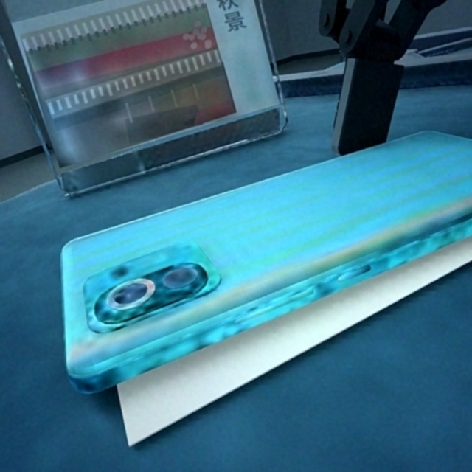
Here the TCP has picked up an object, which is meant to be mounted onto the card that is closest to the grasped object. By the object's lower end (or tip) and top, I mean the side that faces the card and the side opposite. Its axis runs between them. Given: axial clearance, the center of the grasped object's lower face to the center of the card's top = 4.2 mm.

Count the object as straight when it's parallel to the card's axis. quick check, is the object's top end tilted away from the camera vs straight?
no

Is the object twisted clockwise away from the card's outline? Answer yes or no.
Yes

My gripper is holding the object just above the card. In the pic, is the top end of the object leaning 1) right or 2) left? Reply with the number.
1

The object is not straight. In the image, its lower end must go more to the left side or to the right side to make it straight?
right
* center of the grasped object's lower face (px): (307, 226)
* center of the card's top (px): (307, 236)
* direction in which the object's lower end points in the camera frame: [0.18, 0.86, 0.47]
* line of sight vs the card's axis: 62 deg
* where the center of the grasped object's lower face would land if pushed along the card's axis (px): (309, 237)
